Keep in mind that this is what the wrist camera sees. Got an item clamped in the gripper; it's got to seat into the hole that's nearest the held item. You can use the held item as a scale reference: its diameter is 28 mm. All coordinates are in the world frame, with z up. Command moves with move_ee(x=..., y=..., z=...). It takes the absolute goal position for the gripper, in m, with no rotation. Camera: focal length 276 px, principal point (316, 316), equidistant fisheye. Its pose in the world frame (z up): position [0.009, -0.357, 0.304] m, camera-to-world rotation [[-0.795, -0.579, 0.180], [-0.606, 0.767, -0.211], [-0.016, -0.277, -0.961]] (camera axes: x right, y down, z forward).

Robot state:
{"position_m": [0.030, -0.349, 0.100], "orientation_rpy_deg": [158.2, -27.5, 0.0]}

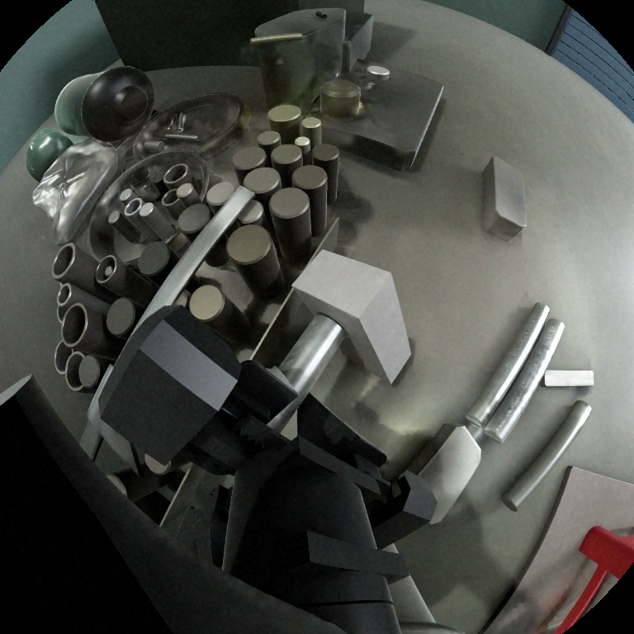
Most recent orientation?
[158.2, -27.5, 0.0]

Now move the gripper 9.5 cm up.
move_ee(x=0.030, y=-0.349, z=0.195)
